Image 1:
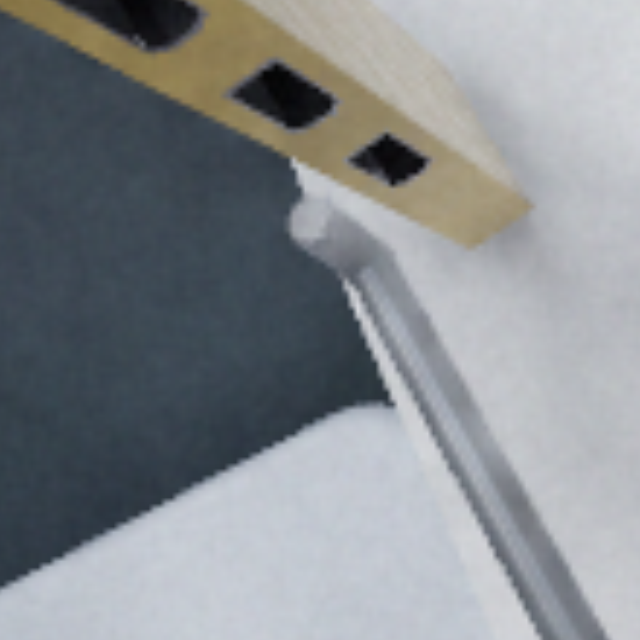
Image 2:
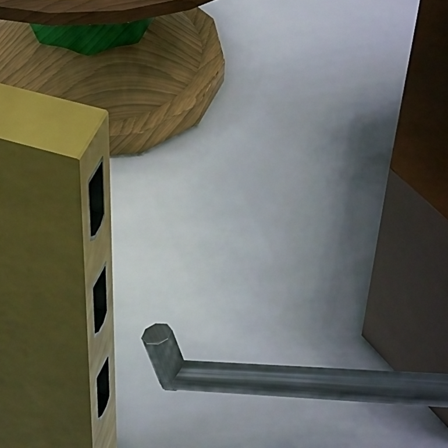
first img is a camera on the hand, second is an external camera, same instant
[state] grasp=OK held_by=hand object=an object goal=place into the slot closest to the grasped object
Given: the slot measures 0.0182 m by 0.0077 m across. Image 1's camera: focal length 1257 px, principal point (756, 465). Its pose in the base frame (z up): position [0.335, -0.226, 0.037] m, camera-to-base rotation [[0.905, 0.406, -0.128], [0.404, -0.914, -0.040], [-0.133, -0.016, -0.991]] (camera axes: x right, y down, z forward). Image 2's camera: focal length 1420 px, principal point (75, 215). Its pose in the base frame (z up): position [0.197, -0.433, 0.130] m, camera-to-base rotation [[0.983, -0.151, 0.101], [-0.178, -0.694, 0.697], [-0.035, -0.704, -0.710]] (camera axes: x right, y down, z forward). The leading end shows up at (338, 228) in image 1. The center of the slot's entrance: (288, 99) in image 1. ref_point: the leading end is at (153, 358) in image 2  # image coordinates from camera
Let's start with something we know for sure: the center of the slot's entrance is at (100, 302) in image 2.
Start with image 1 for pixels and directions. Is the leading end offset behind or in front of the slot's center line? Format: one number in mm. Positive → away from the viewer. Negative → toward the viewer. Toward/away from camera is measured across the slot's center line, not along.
8.8
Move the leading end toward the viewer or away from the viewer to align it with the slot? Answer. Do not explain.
Toward
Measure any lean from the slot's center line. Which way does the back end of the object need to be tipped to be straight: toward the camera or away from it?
The back end needs to be tipped away from the camera.
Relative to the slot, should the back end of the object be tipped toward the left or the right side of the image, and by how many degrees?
Toward the right side, 2 degrees
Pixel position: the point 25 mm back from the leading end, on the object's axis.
(408, 358)
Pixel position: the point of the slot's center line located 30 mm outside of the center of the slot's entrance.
(399, 280)
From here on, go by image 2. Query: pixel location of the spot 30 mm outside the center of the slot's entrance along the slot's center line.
(219, 337)
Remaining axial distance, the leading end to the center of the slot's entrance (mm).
15.7 mm
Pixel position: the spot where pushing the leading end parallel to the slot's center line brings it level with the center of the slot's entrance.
(91, 339)
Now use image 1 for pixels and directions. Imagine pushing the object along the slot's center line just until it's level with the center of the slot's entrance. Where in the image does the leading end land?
(282, 138)
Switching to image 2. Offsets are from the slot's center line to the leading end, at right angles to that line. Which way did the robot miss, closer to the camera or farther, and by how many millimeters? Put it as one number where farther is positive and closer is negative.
+2.4 mm
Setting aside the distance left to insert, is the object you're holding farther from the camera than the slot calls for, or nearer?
Farther
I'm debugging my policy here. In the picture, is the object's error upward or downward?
Downward
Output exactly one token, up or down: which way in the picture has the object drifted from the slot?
down
